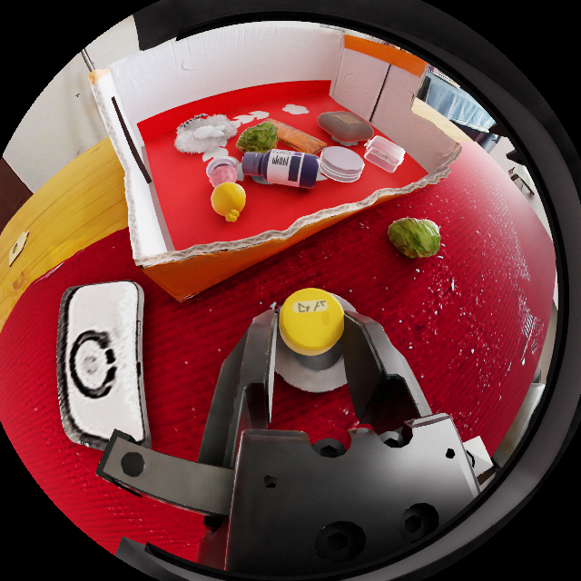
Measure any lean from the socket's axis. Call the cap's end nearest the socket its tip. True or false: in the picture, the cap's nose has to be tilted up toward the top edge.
True

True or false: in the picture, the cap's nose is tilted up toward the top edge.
False

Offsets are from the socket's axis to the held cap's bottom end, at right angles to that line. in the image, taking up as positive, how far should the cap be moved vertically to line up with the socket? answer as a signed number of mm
-7 mm

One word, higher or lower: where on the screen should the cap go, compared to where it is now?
lower

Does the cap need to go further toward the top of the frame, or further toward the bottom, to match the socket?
Further toward the bottom

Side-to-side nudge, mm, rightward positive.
5 mm
